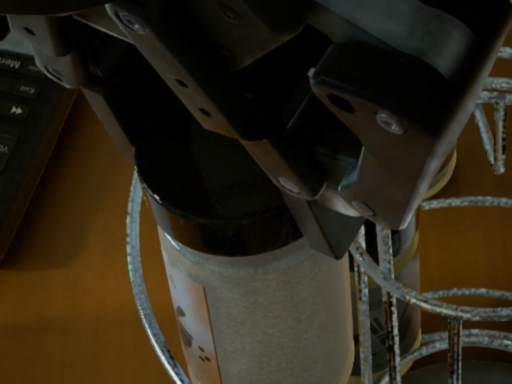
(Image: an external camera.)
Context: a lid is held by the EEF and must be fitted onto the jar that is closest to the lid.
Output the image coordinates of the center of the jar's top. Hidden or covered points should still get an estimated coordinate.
(247, 192)
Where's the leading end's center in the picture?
(244, 172)
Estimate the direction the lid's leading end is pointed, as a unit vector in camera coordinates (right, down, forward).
[0.14, 0.59, 0.79]
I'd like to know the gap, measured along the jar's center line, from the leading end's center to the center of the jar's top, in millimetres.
8 mm
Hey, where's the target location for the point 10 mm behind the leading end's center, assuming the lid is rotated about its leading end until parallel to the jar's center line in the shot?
(240, 145)
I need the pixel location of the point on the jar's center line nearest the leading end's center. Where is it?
(244, 170)
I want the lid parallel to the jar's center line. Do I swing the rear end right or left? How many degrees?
right, 3°
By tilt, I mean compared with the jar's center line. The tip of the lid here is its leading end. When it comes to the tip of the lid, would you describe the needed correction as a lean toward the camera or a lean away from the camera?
Away
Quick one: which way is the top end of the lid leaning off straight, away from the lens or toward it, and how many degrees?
Away from the lens, 2°
